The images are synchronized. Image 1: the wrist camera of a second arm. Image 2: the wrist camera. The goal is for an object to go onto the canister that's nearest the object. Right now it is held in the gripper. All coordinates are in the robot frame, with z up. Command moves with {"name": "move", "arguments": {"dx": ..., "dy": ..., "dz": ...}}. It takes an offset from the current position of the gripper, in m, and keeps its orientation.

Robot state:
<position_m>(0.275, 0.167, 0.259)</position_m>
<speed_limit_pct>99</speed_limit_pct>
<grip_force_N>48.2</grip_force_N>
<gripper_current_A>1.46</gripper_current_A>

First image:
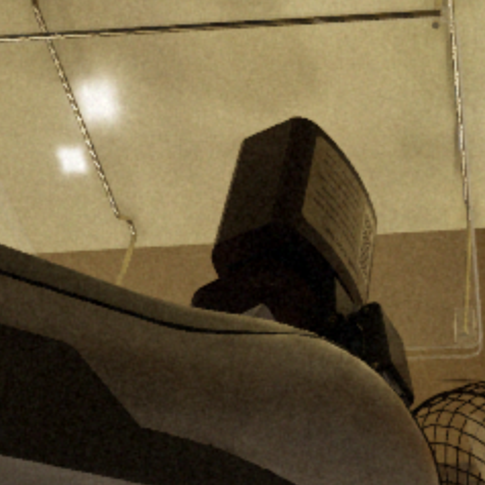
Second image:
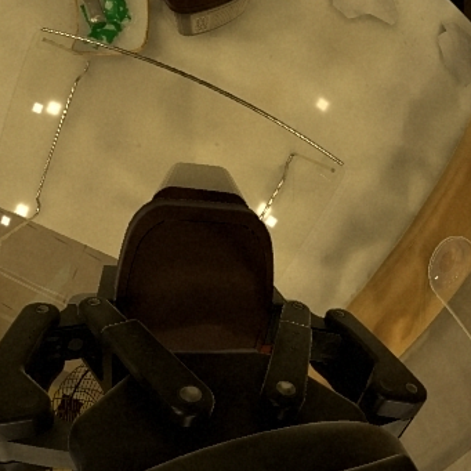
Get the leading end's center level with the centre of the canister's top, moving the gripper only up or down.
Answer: {"name": "move", "arguments": {"dx": 0.000, "dy": 0.000, "dz": -0.043}}

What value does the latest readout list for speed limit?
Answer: 99%

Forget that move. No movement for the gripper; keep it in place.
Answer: {"name": "move", "arguments": {"dx": 0.000, "dy": 0.000, "dz": 0.000}}
